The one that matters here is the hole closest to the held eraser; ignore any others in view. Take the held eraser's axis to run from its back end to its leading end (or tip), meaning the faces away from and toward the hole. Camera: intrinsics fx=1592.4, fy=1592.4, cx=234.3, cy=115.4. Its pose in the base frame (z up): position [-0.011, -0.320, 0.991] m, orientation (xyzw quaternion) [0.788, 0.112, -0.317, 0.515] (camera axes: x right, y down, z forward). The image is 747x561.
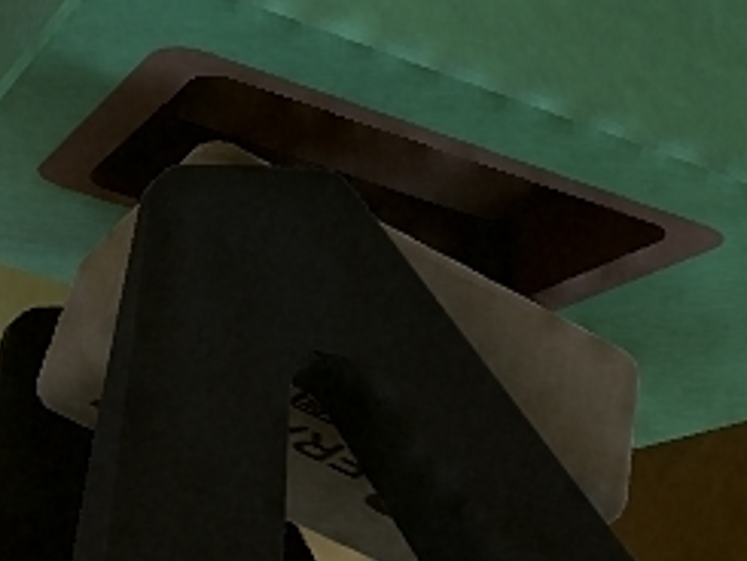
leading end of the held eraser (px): (354, 304)
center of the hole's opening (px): (368, 206)
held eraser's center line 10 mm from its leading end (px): (327, 417)
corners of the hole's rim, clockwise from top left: (79, 181), (203, 68), (680, 232), (494, 310)
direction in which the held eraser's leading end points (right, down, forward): [0.24, -0.77, 0.59]
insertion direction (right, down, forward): [0.15, -0.89, 0.42]
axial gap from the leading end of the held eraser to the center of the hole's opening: 7.2 mm
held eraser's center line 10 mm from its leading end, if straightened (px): (337, 429)
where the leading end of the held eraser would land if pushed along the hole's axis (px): (365, 219)
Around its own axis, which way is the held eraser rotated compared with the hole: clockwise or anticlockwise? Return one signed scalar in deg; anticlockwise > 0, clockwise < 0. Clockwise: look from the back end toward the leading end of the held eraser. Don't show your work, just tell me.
-1
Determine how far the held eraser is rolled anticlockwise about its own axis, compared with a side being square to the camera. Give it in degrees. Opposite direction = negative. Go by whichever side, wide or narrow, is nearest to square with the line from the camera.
-25
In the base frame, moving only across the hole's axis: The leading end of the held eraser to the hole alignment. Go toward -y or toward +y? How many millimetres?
2.9 mm +y
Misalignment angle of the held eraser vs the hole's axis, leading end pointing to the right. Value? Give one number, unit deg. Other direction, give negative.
5
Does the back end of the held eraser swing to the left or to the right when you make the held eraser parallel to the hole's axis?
right
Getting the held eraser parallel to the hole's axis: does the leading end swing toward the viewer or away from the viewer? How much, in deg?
12 degrees toward
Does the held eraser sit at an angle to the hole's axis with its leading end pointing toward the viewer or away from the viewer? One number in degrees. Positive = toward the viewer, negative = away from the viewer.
-12
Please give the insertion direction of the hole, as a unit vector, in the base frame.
[-0.49, 0.00, -0.87]
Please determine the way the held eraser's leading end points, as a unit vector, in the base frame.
[-0.43, -0.21, -0.88]
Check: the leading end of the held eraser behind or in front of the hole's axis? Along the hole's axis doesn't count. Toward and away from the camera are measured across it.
behind
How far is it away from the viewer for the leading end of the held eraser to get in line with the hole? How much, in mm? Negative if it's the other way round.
-3.0
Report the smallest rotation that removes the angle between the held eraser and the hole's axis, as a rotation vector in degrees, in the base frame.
[11, 4, -6]
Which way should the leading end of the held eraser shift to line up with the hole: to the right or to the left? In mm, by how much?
0.2 mm right
